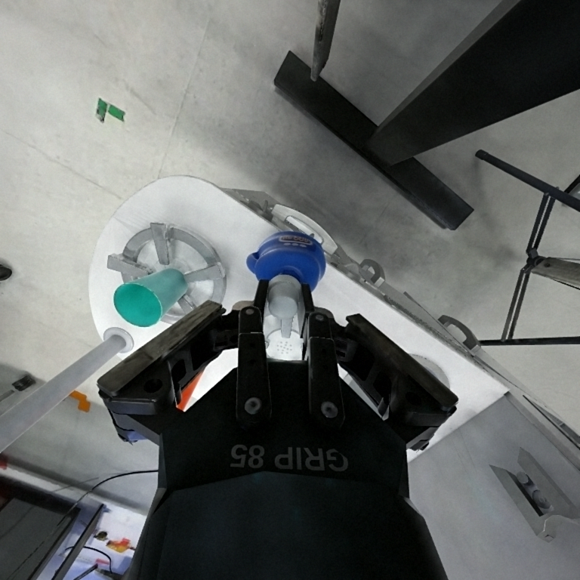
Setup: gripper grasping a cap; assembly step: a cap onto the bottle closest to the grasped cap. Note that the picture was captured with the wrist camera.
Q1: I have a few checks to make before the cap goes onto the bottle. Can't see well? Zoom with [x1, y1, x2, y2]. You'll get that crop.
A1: [240, 220, 340, 320]
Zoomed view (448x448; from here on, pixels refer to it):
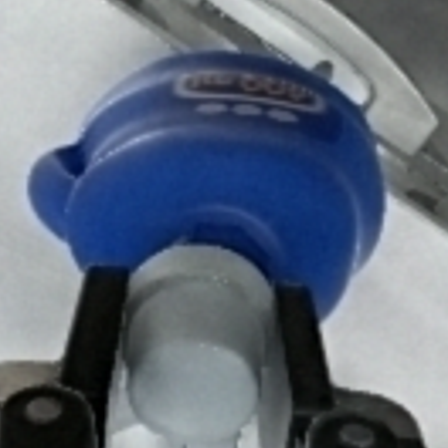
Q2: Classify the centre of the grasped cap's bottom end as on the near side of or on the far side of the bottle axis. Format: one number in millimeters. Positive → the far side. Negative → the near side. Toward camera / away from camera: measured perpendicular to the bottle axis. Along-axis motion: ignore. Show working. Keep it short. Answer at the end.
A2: Leading end at [198, 310], bottle at [213, 289]
Gap along the axis ≈ 9.1 mm
Pushed straight on, it lands at [202, 291]
Its miss has a component of 3.6 px to the far side
Scale that way ≈ 5.44 px/mm
Offset = 3.6 / 5.44 = 0.7 mm
Answer: 0.7
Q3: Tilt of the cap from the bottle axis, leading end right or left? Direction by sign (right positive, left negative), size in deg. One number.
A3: -4
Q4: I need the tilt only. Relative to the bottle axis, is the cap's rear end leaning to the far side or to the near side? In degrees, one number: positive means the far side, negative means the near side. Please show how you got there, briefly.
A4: Leading end at [198, 310]
20 mm back along its center line: [193, 381]
If it were straight, that would be at [187, 361]
The difference has a component of 20.2 px to the far side
At about 6.16 px/mm, that's 20.2 / 6.16 = 3.3 mm
Its rear end leans asin(3.3 / 20) = 9° that way, so its leading end points to the near side
Answer: 9
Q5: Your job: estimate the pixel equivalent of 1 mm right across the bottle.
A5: 5.9
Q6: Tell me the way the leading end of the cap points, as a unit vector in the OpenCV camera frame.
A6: [0.02, -0.53, 0.85]
